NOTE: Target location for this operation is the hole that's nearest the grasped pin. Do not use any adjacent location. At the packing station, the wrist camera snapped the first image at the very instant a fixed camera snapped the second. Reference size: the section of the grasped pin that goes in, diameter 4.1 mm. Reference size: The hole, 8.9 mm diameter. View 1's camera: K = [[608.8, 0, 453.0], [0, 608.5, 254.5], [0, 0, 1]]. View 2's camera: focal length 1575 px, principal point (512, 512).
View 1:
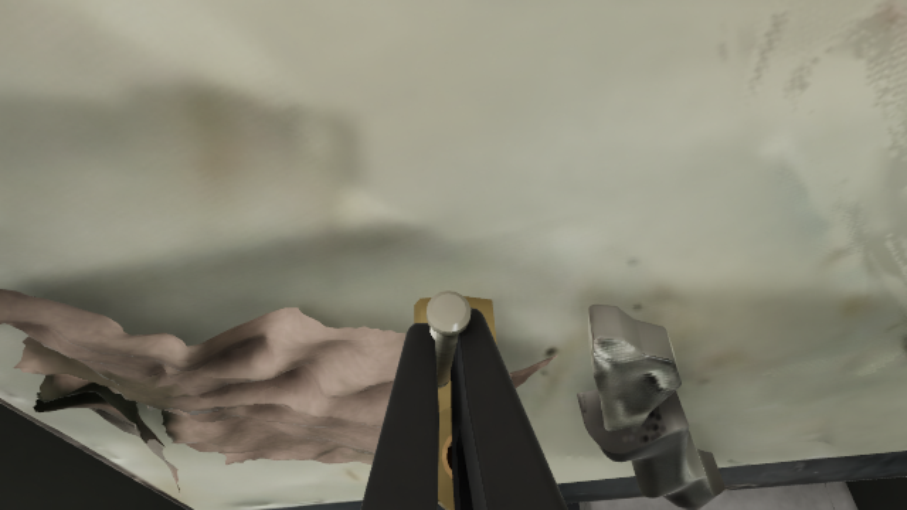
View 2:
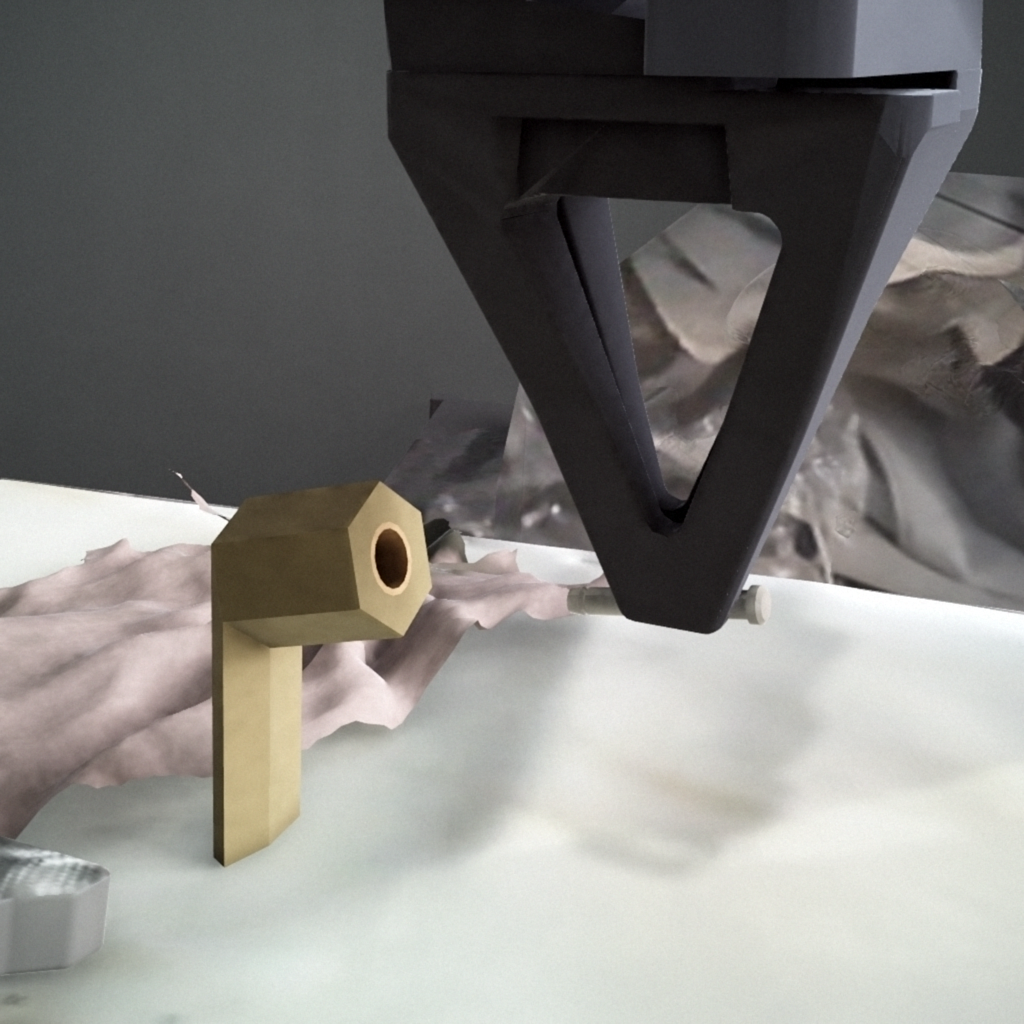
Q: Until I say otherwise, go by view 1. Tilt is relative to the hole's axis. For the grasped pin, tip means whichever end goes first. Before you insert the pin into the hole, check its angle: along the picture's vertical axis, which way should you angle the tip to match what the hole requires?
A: Up
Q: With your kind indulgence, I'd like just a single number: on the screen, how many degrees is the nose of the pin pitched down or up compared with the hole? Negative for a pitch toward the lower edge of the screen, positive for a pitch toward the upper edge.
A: -6°
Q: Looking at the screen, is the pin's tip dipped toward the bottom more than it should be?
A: Yes
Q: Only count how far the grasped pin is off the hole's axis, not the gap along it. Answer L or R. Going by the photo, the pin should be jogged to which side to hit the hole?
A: R
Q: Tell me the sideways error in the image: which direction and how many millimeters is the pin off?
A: Left, 7.0 mm
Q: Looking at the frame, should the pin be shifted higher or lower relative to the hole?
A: Lower
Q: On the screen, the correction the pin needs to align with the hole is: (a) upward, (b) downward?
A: (b) downward
